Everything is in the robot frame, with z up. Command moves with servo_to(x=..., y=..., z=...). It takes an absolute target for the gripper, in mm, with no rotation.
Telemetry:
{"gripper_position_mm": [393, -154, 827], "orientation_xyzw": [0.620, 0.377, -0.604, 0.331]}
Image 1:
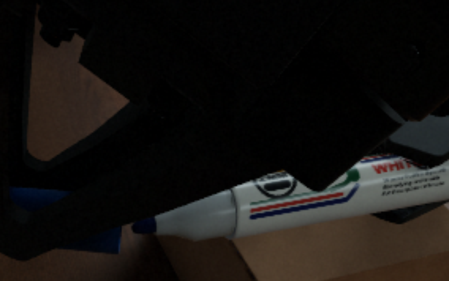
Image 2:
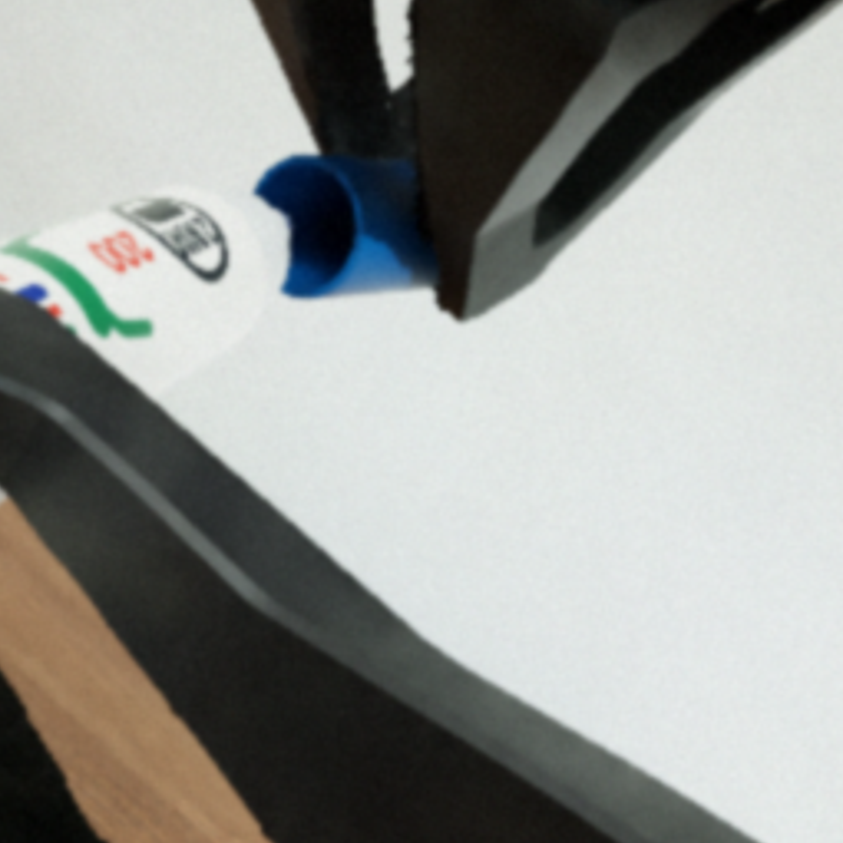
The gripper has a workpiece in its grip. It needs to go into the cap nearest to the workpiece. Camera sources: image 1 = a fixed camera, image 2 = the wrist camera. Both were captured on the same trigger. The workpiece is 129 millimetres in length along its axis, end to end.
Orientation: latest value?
[0.620, 0.377, -0.604, 0.331]
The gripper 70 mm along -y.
servo_to(x=393, y=-224, z=827)
